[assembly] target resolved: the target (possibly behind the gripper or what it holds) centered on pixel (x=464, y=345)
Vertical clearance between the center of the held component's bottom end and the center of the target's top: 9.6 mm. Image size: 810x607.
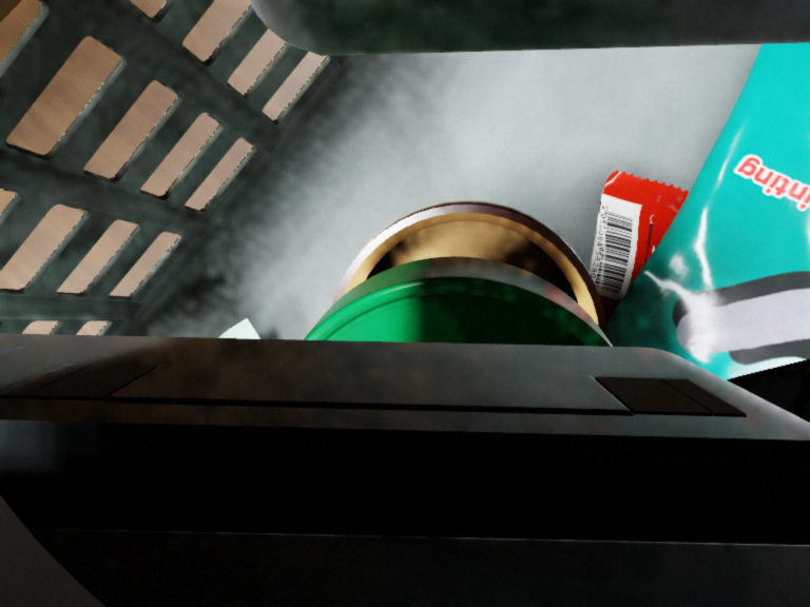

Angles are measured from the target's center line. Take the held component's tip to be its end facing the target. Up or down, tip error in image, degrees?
Up 10°
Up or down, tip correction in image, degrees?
Down 10°
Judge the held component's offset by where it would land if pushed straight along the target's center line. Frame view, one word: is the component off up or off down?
down
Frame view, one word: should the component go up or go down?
up
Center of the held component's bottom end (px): [454, 426]
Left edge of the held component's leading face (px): [286, 422]
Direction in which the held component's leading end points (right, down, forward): [0.09, -0.21, 0.97]
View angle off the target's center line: 6°
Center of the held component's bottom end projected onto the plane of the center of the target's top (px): [455, 416]
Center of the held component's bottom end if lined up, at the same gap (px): [464, 350]
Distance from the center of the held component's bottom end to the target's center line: 15.1 mm
